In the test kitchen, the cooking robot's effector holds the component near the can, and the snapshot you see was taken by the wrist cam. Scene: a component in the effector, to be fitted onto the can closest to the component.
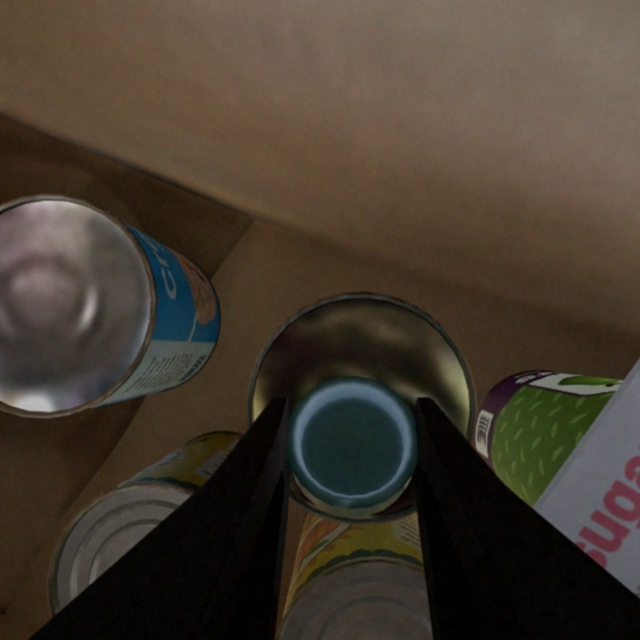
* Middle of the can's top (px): [360, 406]
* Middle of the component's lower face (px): [351, 452]
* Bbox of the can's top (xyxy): [252, 298, 469, 516]
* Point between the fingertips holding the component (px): [351, 418]
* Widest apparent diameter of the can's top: 219 px
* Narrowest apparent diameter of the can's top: 215 px
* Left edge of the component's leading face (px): [289, 451]
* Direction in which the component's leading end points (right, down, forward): [0.04, 0.48, 0.88]
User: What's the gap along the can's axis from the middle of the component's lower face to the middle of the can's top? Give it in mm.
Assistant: Hard to tell when looking along the axis: roughly 3 to 17 mm. A look from the side would help.
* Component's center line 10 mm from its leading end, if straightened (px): [352, 461]
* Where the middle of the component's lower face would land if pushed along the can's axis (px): [350, 442]
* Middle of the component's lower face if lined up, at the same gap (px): [362, 412]
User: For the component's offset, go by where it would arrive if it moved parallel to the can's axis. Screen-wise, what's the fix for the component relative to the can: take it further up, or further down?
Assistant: Take it further up on the screen.
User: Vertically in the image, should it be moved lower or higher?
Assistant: Higher
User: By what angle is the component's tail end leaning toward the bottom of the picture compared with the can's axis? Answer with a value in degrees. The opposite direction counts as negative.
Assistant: -25.7
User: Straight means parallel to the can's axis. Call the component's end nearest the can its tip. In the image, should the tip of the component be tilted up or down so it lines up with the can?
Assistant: up
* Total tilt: 25.7°
